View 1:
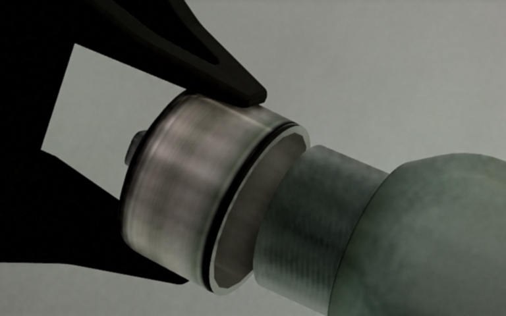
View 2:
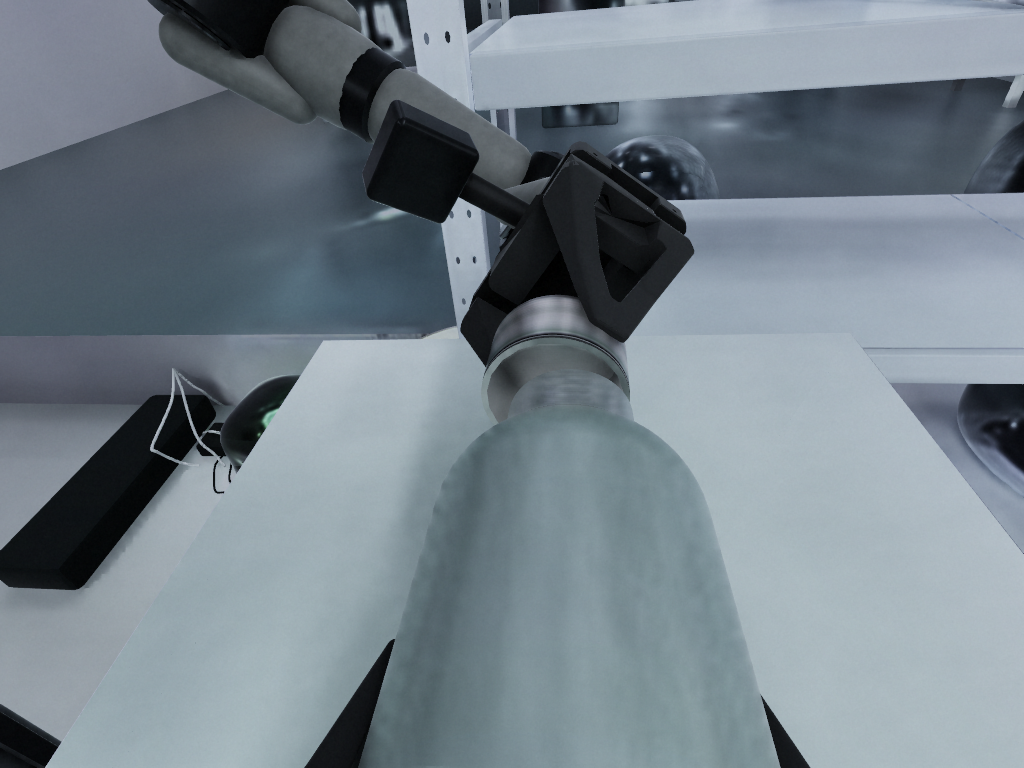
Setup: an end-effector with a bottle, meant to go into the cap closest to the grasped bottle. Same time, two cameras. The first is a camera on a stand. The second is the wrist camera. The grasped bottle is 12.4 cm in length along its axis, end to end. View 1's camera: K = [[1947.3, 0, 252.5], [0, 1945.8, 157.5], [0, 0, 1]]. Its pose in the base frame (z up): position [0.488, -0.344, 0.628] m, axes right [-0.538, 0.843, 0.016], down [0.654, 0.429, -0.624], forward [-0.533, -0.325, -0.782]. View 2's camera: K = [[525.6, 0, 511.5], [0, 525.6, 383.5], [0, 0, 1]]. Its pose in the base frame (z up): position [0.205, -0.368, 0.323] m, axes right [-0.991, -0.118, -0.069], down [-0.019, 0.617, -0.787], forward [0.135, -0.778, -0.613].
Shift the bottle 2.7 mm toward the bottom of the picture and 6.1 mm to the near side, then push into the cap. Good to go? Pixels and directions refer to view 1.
Not yet. Tilt the bottle's tail end 3 degrees toward the bottom of the picture and 3 degrees to the far side, pivoting on its leading end. Then make that move, and guide it straight in.
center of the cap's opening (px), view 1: [260, 210]
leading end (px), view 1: [292, 216]
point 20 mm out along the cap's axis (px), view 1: [323, 243]
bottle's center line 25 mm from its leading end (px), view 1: [373, 251]
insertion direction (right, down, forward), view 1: [-0.84, -0.43, 0.32]
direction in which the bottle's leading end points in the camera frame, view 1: [-0.85, -0.37, 0.37]
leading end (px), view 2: [569, 421]
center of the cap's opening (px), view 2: [554, 399]
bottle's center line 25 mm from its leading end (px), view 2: [569, 473]
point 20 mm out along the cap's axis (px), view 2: [550, 440]
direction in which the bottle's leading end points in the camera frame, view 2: [0.10, -0.56, 0.82]
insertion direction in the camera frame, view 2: [0.12, -0.62, 0.78]
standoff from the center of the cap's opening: 6.9 mm
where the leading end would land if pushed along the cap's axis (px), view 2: [570, 407]
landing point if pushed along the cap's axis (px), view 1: [271, 205]

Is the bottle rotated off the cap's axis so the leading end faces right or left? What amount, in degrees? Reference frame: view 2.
1 degree left

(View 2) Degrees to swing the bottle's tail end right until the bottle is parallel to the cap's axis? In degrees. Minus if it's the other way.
-1
